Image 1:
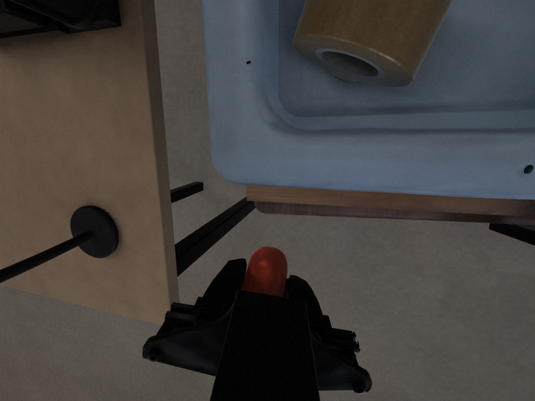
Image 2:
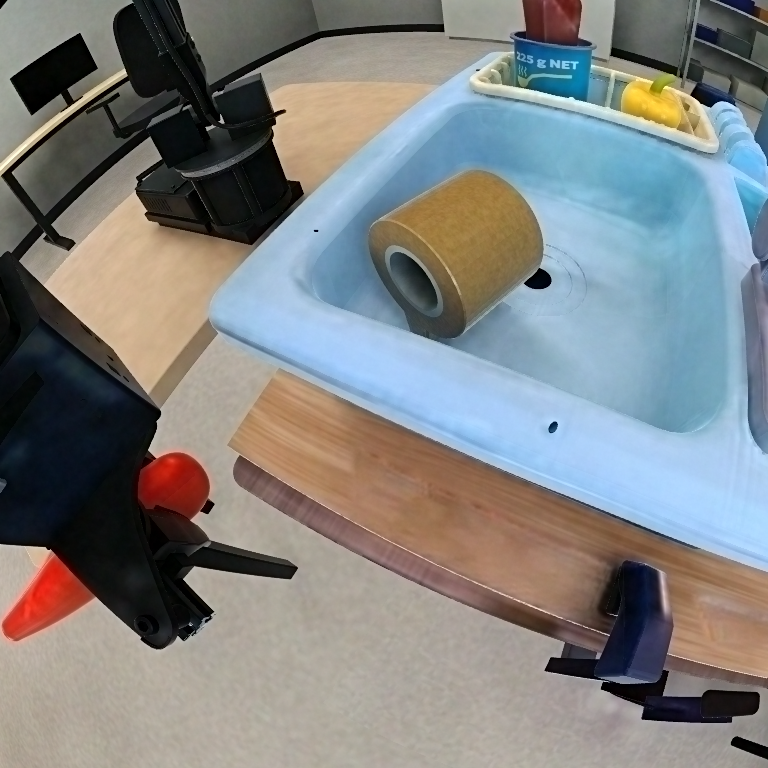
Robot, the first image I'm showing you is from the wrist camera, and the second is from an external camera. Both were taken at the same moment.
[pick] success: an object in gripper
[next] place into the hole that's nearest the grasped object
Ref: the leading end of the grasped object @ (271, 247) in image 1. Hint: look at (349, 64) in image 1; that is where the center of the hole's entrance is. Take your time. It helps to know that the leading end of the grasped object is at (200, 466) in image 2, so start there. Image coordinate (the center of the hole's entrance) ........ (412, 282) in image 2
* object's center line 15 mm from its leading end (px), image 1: (267, 269)
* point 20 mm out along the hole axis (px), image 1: (331, 107)
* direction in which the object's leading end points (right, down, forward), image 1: [0.18, -0.98, 0.07]
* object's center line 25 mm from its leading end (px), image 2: (154, 504)
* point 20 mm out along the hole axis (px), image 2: (375, 309)
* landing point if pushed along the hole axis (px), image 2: (412, 299)
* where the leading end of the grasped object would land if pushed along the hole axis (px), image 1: (344, 69)

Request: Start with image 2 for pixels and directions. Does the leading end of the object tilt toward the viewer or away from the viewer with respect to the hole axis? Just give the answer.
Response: away

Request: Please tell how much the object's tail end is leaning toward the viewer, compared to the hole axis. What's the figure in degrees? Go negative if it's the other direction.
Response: 25.3

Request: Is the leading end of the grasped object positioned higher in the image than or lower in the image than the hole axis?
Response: lower

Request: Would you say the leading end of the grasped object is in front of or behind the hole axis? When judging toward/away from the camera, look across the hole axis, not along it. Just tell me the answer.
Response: behind

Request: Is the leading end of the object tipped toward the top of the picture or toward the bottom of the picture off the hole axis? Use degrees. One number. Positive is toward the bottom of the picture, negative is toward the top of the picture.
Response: 1.3

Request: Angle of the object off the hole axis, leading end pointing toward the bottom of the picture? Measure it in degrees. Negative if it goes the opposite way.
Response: 1.3

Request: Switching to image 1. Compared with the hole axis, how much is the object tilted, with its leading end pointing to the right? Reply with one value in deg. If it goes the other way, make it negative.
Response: -12.2

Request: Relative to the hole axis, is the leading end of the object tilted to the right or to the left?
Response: left
